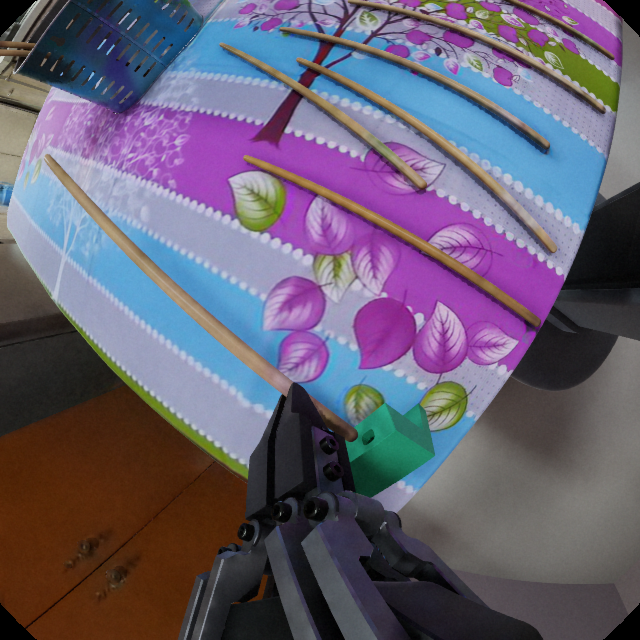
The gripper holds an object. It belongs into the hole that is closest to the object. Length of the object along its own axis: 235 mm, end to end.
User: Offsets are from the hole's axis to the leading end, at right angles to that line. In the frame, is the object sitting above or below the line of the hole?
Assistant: Below
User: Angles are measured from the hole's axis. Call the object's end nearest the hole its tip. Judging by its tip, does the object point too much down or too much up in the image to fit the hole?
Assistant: down
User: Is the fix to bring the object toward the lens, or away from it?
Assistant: Toward the lens, 2.2 mm.
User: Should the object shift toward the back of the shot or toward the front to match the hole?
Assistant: Toward the front
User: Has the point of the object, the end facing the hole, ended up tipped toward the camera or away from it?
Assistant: Toward the camera
